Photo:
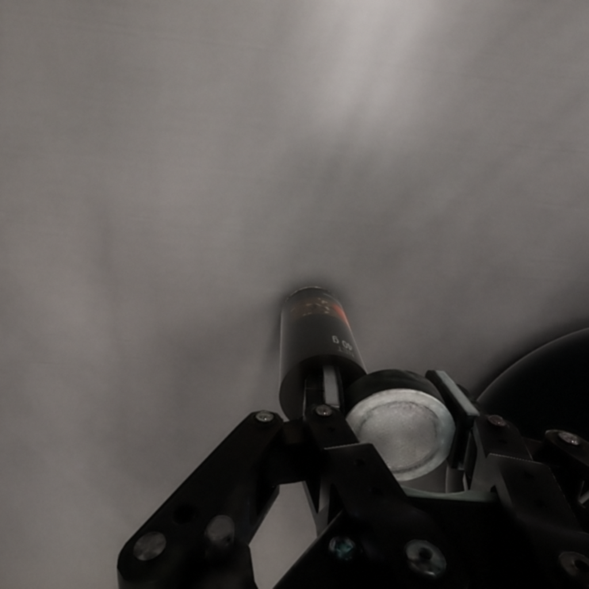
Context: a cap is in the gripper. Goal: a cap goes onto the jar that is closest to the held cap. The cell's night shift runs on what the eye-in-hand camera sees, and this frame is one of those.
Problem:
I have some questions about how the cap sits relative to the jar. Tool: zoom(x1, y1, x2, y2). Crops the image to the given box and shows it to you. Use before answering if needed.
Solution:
zoom(270, 230, 570, 530)
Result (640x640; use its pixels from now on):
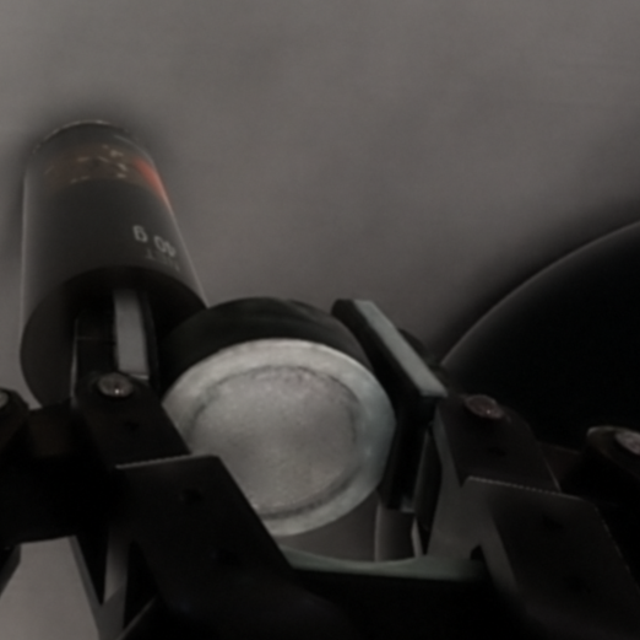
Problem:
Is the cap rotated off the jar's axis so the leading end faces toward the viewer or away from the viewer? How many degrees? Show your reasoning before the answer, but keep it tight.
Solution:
If it were straight, the cap would be seen about 40° from end-on
It's seen about 41° from end-on
Its rear end leans 41 - 40 = 1° away from the viewer, so its leading end points toward the viewer
=> 1° toward
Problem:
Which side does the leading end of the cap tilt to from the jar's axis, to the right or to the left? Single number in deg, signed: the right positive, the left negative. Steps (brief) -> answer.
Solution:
Leading end at (254, 393)
10 mm back along its center line: (267, 433)
If it were straight, that would be at (269, 432)
The difference has a component of 3.0 px to the left
At about 6.05 px/mm, that's 3.0 / 6.05 = 0.5 mm
Its rear end leans asin(0.5 / 10) = 3° that way, so its leading end points to the right
=> 3
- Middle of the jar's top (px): (119, 354)
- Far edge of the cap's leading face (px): (275, 478)
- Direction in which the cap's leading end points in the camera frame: [0.02, -0.37, 0.93]
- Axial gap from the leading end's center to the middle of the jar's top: 18.5 mm
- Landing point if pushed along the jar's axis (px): (230, 335)
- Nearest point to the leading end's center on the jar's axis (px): (129, 414)
